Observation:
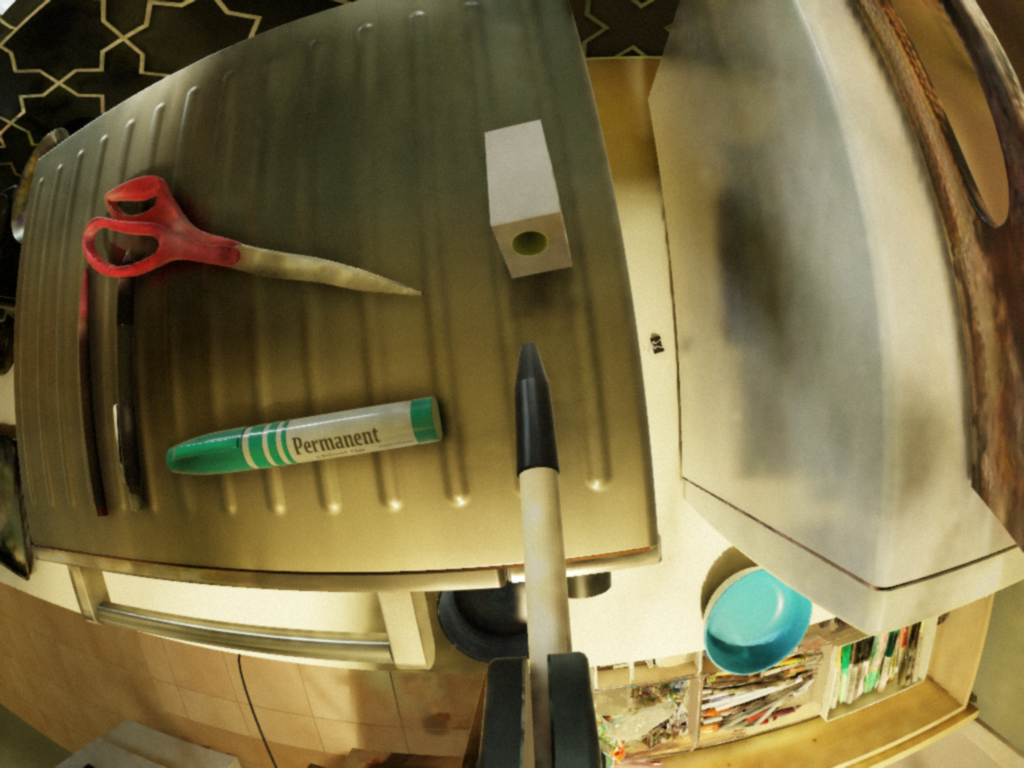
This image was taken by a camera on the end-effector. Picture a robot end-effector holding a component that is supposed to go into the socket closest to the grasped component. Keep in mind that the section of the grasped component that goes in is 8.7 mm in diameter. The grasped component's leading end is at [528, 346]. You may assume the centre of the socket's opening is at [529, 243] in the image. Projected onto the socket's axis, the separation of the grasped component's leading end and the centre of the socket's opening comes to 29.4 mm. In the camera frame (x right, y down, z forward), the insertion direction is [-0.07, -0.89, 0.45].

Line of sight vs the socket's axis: 47 degrees
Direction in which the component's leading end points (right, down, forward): [-0.04, -0.83, 0.55]
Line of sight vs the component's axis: 52 degrees
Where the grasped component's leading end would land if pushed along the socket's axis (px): [518, 256]
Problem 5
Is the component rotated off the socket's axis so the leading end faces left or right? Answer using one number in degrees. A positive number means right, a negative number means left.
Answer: 1
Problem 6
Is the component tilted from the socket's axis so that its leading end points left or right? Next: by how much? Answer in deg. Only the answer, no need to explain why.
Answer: Right, 1 degree
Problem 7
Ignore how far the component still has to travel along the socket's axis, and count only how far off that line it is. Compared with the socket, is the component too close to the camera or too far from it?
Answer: Too far
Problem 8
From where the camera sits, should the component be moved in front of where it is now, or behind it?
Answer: in front
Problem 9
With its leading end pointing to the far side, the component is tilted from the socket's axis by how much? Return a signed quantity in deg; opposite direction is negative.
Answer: 7
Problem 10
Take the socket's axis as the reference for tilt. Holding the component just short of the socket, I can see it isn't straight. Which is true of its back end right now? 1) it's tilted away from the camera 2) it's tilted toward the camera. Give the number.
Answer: 2
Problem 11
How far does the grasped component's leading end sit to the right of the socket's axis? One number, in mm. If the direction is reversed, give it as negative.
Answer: -3.4
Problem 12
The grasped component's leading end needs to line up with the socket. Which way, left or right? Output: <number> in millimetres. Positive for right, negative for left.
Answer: 3.4
